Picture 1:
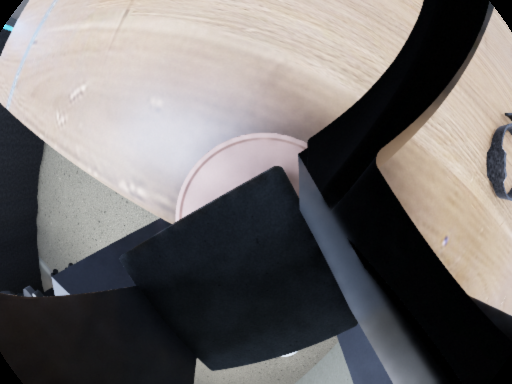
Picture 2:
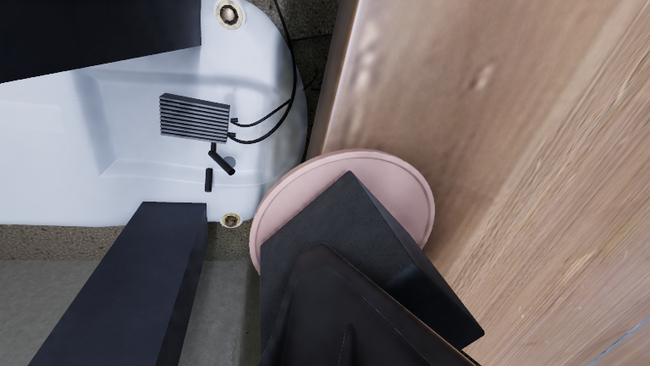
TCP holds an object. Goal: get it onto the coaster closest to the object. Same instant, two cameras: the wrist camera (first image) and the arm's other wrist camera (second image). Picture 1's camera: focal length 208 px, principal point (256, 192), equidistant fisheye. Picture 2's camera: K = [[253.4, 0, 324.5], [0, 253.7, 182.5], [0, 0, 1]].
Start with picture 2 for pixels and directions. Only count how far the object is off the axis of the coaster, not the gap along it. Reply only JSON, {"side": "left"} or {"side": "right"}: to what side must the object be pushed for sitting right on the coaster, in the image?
{"side": "right"}

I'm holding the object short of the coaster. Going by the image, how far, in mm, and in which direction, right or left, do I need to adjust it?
3.3 mm, right

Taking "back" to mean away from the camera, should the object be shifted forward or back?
back

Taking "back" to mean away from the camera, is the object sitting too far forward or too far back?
too far forward

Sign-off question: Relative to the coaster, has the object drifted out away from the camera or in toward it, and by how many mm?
In toward the camera, 5.7 mm
